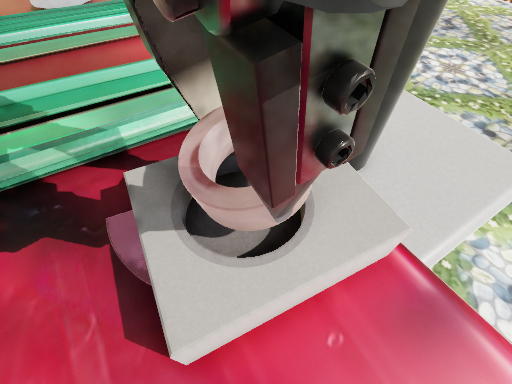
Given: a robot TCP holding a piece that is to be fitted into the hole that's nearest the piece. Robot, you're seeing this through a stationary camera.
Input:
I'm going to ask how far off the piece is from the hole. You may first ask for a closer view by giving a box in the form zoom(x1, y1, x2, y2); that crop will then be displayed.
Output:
zoom(100, 70, 380, 350)
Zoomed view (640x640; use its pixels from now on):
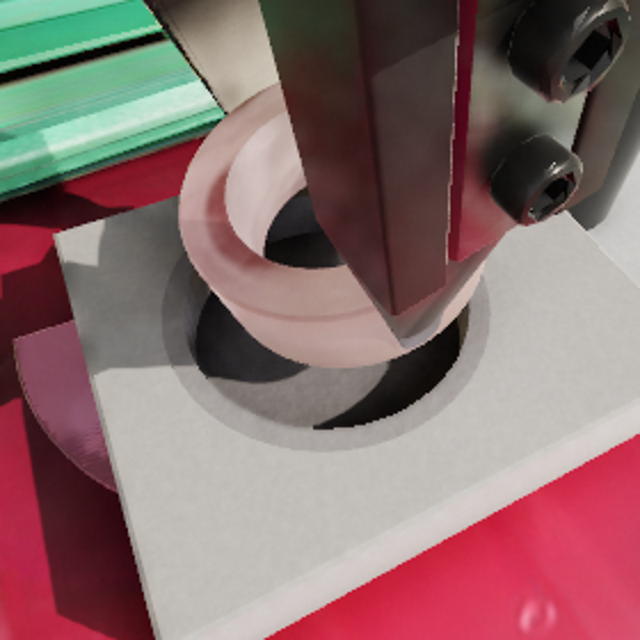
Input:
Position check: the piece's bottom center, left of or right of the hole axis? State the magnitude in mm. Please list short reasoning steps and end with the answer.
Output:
Bottom at (350, 241), hole at (327, 294)
Gap along the axis ≈ 6.8 mm
Pushed straight in, it lands at (349, 269)
Its miss has a component of 22.9 px right
Scale that way ≈ 6.14 px/mm
Offset = 22.9 / 6.14 = 3.7 mm
=> right, 3.7 mm
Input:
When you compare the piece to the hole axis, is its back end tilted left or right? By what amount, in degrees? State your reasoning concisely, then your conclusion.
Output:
Bottom at (350, 241)
10 mm back along its center line: (337, 204)
If it were straight, that would be at (351, 195)
The difference has a component of 13.7 px left
At about 7.0 px/mm, that's 13.7 / 7.0 = 2.0 mm
Its back end leans asin(2.0 / 10) = 12° that way, so its bottom points right
=> left, 12 degrees
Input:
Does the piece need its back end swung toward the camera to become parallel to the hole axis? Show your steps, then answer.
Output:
Bottom at (350, 241)
10 mm back along its center line: (337, 204)
If it were straight, that would be at (351, 195)
The difference has a component of 7.3 px toward the camera
At about 4.98 px/mm, that's 7.3 / 4.98 = 1.5 mm
Its back end leans asin(1.5 / 10) = 9° that way, so its bottom points away from the camera
=> no
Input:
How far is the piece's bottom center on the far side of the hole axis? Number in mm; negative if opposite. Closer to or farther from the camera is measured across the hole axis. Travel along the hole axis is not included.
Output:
5.2
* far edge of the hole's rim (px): (327, 194)
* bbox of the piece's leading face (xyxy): [222, 138, 486, 368]
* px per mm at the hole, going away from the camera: 5.0
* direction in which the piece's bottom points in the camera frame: [0.17, 0.47, 0.86]
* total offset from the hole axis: 6.4 mm
